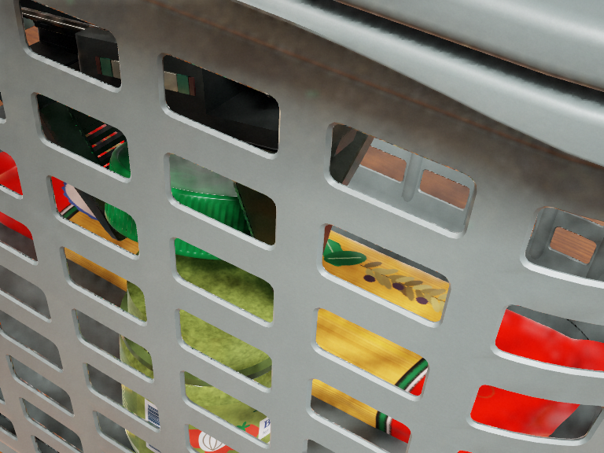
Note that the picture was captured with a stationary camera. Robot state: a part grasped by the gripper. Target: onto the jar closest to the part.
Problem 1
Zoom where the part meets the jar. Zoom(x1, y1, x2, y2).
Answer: zoom(0, 70, 370, 440)
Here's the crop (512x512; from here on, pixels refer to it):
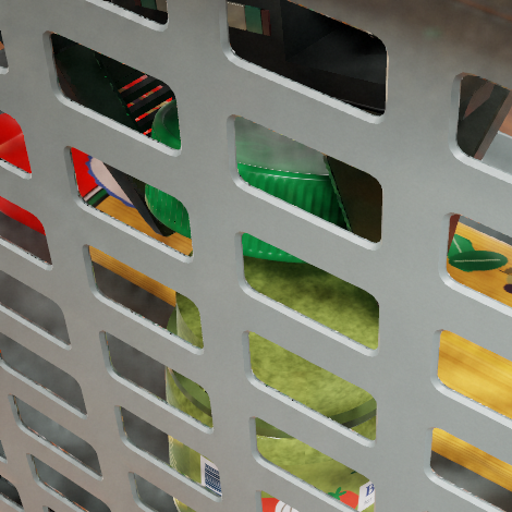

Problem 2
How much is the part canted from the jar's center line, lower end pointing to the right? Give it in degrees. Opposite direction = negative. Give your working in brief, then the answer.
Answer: Lower end at (285, 207)
10 mm back along its center line: (290, 168)
If it were straight, that would be at (286, 174)
The difference has a component of 3.6 px to the right
At about 4.2 px/mm, that's 3.6 / 4.2 = 0.9 mm
Its tail end leans asin(0.9 / 10) = 5° that way, so its lower end points to the left
=> -5

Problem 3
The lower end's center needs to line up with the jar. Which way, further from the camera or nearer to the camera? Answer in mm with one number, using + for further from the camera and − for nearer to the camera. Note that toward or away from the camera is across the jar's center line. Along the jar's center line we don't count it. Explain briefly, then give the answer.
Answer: Lower end at (285, 207), jar at (295, 286)
Gap along the axis ≈ 23.5 mm
Pushed straight on, it lands at (283, 279)
Its miss has a component of 6.6 px further from the camera
Scale that way ≈ 2.63 px/mm
Offset = 6.6 / 2.63 = 2.5 mm
=> -2.5

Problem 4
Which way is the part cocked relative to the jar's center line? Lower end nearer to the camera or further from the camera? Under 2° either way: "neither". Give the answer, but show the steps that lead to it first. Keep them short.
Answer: Lower end at (285, 207)
10 mm back along its center line: (290, 168)
If it were straight, that would be at (286, 174)
The difference has a component of 7.6 px further from the camera
At about 2.51 px/mm, that's 7.6 / 2.51 = 3.0 mm
Its tail end leans asin(3.0 / 10) = 17° that way, so its lower end points nearer to the camera
=> nearer

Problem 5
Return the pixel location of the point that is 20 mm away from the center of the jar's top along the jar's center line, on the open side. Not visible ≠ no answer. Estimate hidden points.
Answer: (297, 225)

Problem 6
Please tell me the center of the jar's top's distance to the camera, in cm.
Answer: 31.7 cm

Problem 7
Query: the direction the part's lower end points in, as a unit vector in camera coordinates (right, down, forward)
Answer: [-0.15, 0.93, 0.35]

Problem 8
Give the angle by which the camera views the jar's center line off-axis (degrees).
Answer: 48°

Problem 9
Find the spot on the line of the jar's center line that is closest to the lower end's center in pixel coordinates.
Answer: (297, 214)

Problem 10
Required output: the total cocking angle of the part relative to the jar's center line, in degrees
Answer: 18°
